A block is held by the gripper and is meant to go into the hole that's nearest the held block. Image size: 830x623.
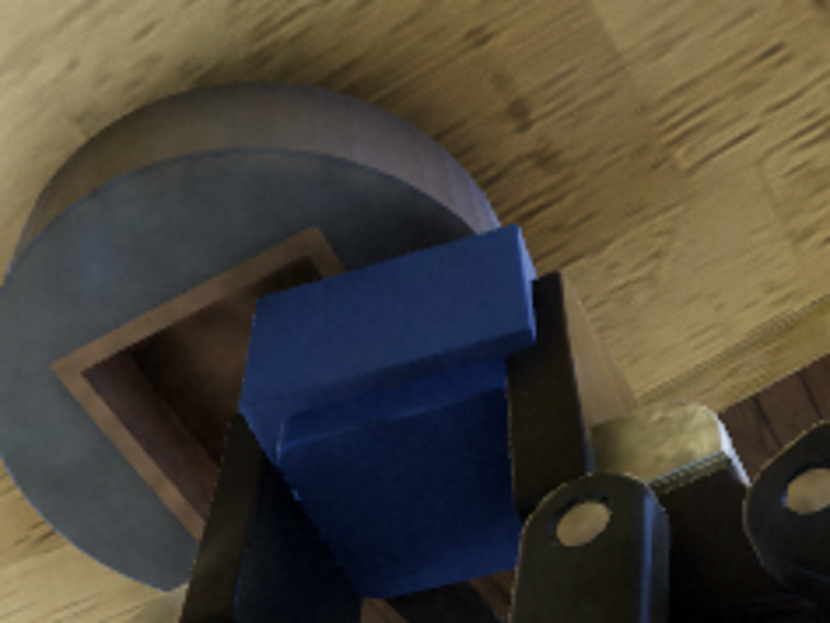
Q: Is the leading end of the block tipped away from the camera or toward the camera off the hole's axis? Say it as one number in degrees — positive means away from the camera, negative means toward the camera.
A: -5
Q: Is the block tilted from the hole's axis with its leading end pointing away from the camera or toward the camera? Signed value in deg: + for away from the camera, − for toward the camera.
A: -5
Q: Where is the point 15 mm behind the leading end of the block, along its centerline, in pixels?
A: (430, 448)
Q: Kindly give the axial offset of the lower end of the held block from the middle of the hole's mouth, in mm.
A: 5
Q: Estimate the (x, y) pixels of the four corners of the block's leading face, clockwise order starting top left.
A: (254, 297), (517, 221), (588, 420), (354, 481)
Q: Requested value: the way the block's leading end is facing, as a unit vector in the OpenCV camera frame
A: [-0.04, -0.57, 0.82]
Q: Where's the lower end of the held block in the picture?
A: (428, 362)
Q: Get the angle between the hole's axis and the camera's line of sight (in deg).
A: 36
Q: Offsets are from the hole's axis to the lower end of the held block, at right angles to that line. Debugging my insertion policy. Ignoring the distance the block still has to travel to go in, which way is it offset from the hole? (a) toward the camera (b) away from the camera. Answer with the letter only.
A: a
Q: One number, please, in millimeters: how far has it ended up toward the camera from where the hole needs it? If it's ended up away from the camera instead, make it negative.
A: +9 mm
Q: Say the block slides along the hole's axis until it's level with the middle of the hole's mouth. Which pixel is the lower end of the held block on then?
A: (424, 339)
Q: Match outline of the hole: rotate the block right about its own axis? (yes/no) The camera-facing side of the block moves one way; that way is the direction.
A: No
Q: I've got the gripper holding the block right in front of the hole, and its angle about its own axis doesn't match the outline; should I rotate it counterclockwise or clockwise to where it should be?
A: Rotate it 8° counterclockwise.
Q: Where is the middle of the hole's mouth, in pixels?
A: (260, 410)
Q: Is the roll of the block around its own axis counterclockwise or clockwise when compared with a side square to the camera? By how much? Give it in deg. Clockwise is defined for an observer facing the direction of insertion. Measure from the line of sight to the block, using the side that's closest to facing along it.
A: 18° counterclockwise
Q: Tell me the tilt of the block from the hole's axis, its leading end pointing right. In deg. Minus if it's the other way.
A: 5
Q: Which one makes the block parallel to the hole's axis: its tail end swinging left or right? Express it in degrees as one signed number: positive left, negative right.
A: -5
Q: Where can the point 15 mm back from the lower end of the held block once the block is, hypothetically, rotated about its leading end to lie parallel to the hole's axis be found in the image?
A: (442, 438)
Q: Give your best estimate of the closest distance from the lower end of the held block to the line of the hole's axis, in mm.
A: 23
